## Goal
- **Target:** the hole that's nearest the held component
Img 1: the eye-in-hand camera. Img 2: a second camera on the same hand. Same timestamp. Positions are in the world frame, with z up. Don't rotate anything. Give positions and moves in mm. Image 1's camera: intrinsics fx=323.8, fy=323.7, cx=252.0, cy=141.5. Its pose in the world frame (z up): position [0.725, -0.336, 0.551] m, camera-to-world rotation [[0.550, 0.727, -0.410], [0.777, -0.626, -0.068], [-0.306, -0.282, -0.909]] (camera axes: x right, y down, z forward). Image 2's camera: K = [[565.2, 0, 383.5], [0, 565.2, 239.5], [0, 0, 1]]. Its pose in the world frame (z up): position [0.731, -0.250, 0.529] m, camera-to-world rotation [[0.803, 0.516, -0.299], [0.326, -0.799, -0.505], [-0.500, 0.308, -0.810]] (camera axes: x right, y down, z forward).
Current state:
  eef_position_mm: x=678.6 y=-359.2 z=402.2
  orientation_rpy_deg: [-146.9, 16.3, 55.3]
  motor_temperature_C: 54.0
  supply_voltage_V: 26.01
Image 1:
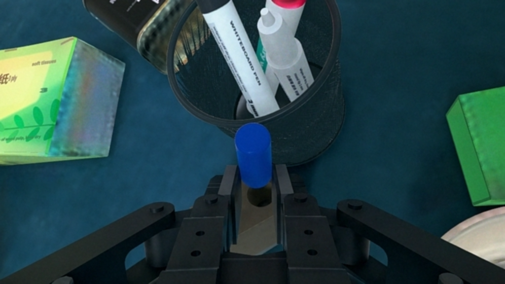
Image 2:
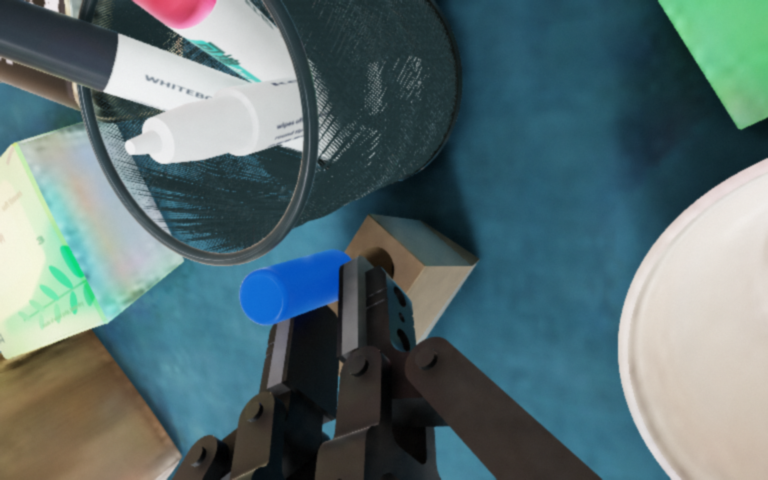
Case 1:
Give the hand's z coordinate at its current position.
402.2 mm
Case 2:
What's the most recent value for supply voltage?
26.01 V
